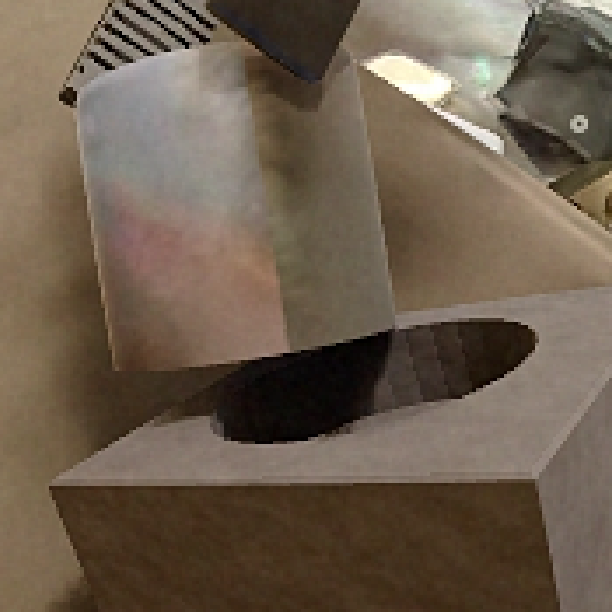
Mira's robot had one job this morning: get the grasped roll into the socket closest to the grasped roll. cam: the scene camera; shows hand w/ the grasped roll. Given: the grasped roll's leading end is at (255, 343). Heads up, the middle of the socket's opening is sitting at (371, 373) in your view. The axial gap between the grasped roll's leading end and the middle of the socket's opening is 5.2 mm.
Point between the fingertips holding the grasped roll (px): (172, 85)
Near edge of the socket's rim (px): (398, 420)
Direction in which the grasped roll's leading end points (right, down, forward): [0.15, 0.97, 0.18]
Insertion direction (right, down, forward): [0.29, 0.92, 0.28]
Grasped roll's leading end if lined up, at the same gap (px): (363, 344)
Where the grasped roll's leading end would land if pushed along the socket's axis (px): (263, 368)
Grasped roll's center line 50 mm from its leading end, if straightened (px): (178, 99)

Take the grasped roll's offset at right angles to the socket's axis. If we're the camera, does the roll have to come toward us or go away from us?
toward us

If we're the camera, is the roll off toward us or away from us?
away from us

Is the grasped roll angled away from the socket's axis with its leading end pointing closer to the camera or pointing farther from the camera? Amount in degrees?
Closer, 6°

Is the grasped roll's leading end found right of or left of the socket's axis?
Left

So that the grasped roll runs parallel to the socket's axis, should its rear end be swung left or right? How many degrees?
Left, 8°

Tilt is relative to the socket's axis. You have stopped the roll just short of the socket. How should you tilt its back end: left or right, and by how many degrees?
Left, 8°
